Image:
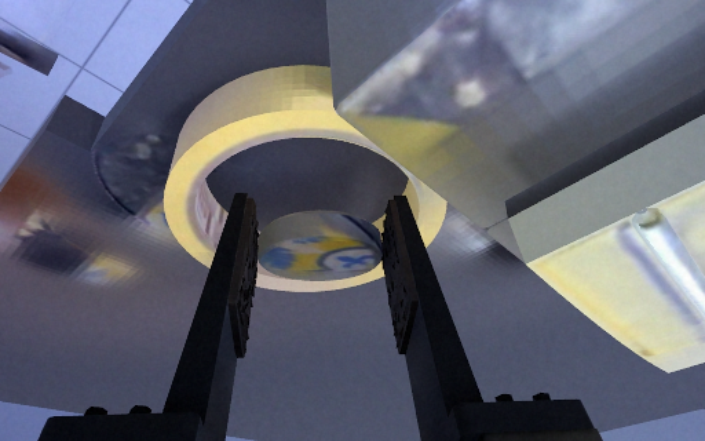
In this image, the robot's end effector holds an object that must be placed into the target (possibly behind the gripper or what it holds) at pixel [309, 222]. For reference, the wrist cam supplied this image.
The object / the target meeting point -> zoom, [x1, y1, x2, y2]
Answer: [100, 0, 510, 410]
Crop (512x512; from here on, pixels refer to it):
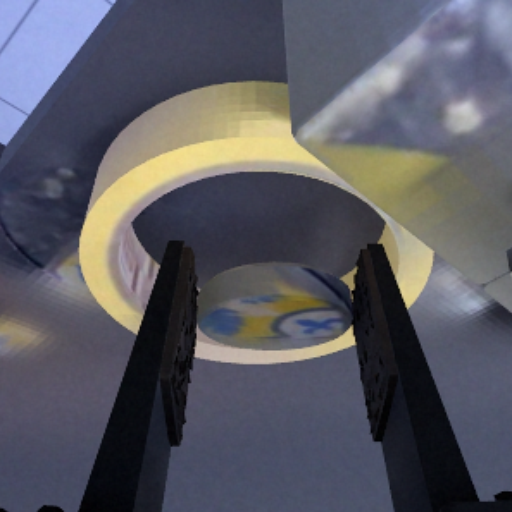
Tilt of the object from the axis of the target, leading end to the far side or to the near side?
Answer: near side
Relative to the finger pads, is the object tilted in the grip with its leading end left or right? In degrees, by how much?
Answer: 0°
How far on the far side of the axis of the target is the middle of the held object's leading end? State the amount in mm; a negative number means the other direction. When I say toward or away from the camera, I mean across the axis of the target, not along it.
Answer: 1.2
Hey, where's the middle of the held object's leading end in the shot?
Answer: [275, 292]
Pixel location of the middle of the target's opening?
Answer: [262, 277]
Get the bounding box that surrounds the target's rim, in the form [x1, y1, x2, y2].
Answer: [118, 172, 399, 349]
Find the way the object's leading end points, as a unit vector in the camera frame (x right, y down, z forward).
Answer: [-0.04, -0.90, 0.43]
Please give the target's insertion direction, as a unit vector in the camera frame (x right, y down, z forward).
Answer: [-0.07, -0.78, 0.63]
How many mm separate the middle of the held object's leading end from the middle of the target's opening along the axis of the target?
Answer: 4.9 mm
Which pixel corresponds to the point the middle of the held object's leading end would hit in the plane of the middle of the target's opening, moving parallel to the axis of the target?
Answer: [275, 279]
